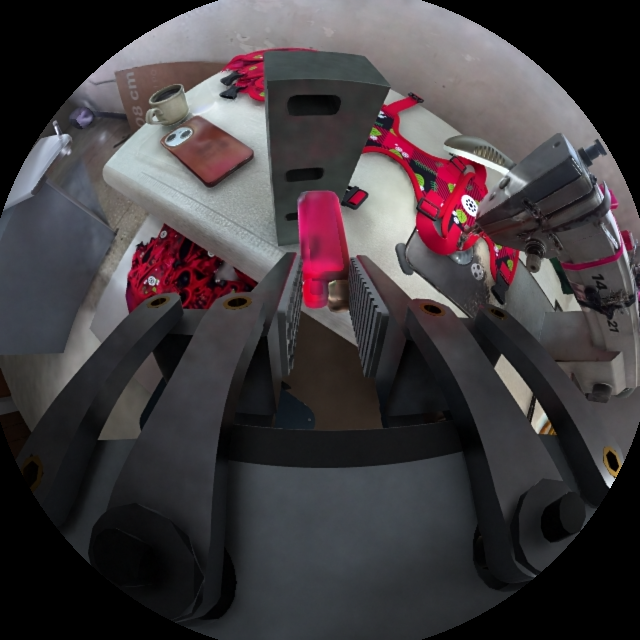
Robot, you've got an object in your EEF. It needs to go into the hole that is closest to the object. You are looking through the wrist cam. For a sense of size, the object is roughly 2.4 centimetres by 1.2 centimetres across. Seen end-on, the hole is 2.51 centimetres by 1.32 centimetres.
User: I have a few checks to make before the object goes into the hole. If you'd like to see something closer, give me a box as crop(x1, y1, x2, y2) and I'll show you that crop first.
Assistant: crop(170, 120, 410, 360)
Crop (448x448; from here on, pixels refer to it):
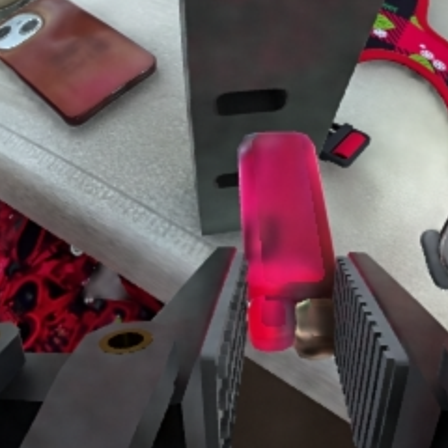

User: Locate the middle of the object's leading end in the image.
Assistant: (274, 141)

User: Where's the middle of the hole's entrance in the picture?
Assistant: (251, 102)

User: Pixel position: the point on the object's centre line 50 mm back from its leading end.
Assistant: (290, 268)

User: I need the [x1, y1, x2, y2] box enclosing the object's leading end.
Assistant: [243, 129, 305, 152]

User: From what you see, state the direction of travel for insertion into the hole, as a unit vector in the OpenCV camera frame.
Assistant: [-0.19, -0.98, 0.05]

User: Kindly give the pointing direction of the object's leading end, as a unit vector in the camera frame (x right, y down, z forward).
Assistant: [-0.09, -0.95, 0.29]

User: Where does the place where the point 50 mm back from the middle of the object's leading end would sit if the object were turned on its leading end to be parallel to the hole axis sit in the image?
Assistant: (306, 282)

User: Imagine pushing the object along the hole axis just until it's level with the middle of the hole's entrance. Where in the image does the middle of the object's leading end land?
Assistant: (263, 94)

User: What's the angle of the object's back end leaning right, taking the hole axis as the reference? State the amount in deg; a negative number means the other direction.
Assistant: -4

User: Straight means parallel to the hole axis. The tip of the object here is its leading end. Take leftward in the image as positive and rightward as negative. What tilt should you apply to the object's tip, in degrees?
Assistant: 4°

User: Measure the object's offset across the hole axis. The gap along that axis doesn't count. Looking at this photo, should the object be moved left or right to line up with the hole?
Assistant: It should be moved left.

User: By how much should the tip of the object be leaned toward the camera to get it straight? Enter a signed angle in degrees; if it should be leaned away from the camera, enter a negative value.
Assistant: 14°

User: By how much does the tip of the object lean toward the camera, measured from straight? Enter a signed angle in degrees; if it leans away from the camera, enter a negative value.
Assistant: -14°

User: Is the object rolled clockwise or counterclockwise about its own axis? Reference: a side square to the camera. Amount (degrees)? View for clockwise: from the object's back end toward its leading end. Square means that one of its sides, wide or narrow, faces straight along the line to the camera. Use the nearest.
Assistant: clockwise, 8 degrees

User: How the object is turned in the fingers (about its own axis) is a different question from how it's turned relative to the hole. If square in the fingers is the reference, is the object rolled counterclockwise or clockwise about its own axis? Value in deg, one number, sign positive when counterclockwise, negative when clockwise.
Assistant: -1

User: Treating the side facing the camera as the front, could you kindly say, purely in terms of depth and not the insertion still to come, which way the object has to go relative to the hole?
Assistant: Toward the back

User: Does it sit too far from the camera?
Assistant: No.
